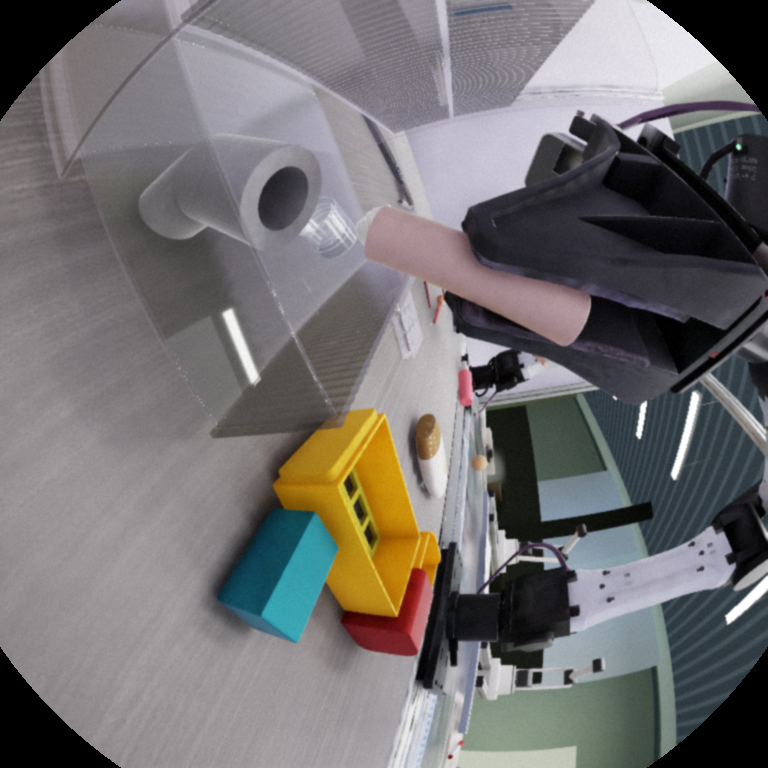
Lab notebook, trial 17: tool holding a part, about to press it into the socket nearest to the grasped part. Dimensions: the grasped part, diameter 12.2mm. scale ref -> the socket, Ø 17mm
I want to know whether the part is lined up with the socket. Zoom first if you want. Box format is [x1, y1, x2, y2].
[150, 80, 610, 540]
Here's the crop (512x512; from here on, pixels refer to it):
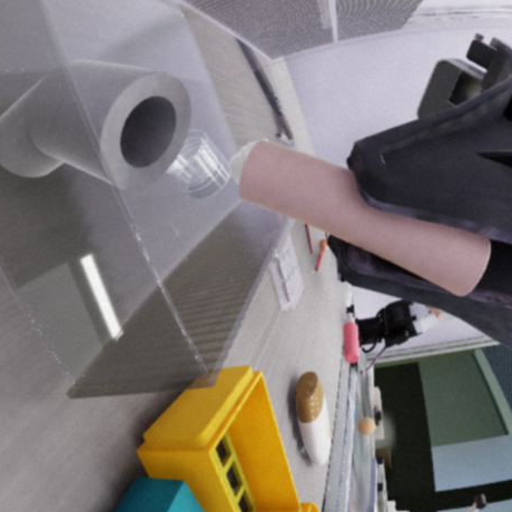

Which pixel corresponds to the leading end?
(253, 170)

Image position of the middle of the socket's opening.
(149, 132)

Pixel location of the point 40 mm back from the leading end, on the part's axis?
(456, 257)

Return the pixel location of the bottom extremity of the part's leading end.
(242, 200)

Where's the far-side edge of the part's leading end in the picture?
(262, 174)

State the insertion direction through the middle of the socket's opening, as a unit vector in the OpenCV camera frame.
[-0.83, -0.52, 0.18]

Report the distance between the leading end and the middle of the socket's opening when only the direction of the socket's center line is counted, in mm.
27 mm

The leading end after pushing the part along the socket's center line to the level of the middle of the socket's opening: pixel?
(150, 130)

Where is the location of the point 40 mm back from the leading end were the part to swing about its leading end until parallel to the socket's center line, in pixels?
(452, 277)

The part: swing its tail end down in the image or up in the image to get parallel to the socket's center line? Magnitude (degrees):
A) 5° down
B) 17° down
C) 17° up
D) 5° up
A

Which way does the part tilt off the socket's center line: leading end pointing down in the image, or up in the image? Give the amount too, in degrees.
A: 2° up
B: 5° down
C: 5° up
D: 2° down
B

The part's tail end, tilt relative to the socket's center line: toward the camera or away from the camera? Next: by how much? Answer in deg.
Away, 6°

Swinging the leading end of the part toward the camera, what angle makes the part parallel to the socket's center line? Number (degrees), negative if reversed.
-6
